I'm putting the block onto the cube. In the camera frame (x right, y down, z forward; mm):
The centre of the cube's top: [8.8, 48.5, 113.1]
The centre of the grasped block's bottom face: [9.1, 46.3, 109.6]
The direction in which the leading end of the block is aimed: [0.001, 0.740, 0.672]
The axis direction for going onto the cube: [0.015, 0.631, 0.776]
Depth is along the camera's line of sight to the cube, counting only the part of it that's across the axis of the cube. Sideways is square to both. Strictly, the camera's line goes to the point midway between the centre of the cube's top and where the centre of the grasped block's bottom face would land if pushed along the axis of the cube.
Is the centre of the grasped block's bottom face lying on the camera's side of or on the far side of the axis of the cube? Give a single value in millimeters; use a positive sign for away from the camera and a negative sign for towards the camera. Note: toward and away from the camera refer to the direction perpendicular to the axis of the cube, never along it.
-0.4

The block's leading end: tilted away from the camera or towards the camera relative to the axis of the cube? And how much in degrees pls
Towards, 9 degrees

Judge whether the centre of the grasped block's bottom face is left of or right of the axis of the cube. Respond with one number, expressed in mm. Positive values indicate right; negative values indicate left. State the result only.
0.4
